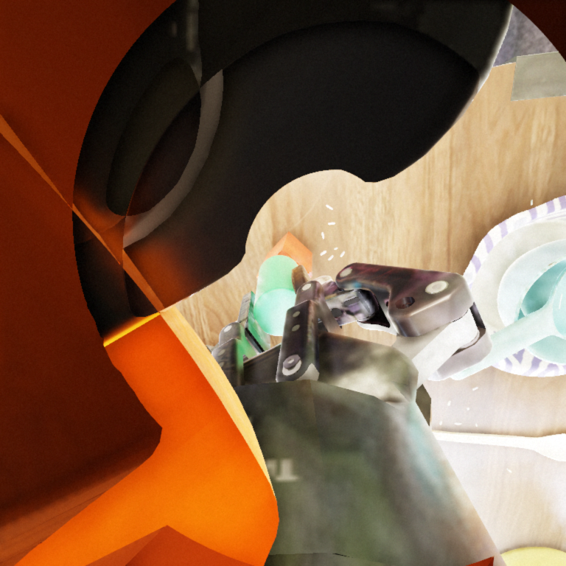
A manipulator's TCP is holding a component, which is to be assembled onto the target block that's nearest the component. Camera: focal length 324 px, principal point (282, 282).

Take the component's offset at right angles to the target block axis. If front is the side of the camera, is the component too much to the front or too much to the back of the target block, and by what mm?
Too much to the front, 3 mm.
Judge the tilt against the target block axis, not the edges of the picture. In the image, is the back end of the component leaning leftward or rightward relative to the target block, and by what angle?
Rightward, 7°
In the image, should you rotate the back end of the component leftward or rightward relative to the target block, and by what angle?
Leftward, 7°
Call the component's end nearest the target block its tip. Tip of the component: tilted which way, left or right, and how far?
7° to the left
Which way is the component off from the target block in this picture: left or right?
left
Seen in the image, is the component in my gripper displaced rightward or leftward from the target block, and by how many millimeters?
Leftward, 3 mm
